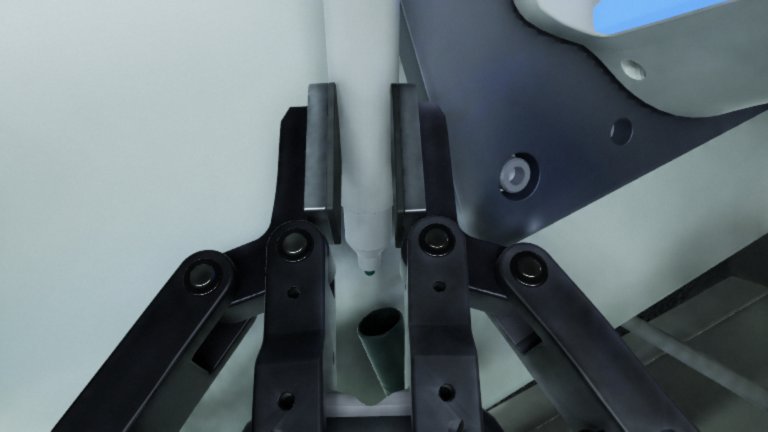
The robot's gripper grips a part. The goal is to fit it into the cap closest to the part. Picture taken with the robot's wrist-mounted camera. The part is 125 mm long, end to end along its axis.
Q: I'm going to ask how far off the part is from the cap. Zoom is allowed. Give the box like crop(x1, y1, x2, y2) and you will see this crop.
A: crop(310, 170, 510, 370)
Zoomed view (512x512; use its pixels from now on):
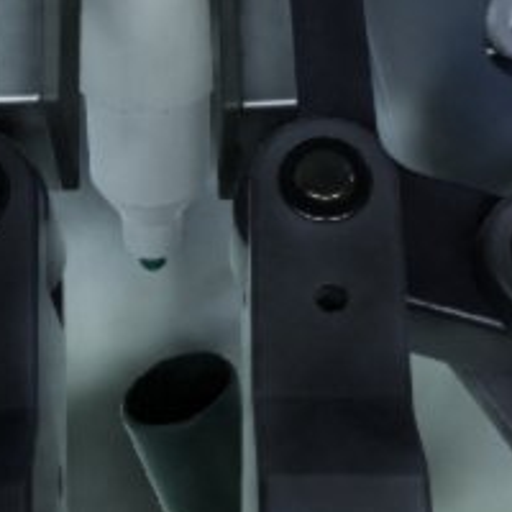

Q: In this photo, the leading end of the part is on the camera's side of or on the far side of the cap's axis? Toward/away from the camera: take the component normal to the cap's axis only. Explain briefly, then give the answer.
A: Leading end at (153, 266), cap at (178, 388)
Gap along the axis ≈ 17.9 mm
Pushed straight in, it lands at (197, 373)
Its miss has a component of 5.4 px away from the camera
Scale that way ≈ 3.95 px/mm
Offset = 5.4 / 3.95 = 1.4 mm
Answer: far side

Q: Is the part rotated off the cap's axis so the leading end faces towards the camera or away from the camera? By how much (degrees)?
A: away, 16°

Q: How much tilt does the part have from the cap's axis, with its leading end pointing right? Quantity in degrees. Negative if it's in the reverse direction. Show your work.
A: Leading end at (153, 266)
30 mm back along its center line: (147, 75)
If it were straight, that would be at (70, 66)
The difference has a component of 66.2 px right
At about 8.22 px/mm, that's 66.2 / 8.22 = 8.1 mm
Its back end leans asin(8.1 / 30) = 16° that way, so its leading end points left
Answer: -16
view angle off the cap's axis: 58°
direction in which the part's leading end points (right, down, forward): [0.00, 0.83, 0.56]
